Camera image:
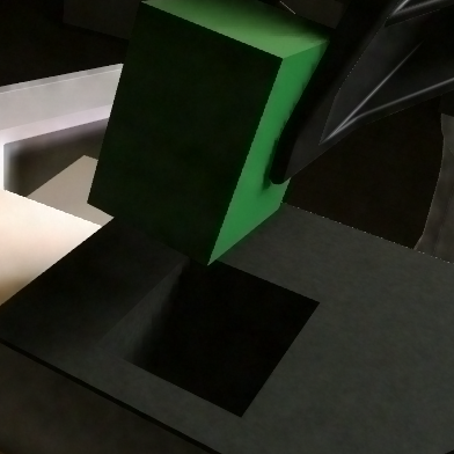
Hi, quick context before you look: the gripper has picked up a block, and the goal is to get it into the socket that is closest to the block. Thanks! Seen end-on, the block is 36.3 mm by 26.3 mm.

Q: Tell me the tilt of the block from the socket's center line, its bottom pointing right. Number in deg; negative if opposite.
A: -8

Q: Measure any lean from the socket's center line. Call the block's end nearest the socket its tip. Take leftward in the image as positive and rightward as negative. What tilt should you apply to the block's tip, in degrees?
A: -8°

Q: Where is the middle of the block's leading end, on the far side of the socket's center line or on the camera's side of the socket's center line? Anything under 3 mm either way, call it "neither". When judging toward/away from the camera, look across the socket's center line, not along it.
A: Far side

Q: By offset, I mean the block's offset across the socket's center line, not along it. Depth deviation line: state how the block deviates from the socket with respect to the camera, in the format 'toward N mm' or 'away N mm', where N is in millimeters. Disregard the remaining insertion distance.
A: away 14.0 mm

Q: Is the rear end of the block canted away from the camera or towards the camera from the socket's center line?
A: Away

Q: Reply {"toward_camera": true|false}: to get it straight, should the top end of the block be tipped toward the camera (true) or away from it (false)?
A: {"toward_camera": true}
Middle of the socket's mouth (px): [213, 322]
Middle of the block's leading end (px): [188, 206]
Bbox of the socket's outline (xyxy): [94, 250, 320, 417]
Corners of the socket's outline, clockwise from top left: [94, 344], [192, 250], [320, 302], [241, 417]
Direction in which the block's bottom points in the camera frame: [-0.24, 0.85, 0.47]
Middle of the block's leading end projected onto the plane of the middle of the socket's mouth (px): [177, 273]
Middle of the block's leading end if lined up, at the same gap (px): [227, 251]
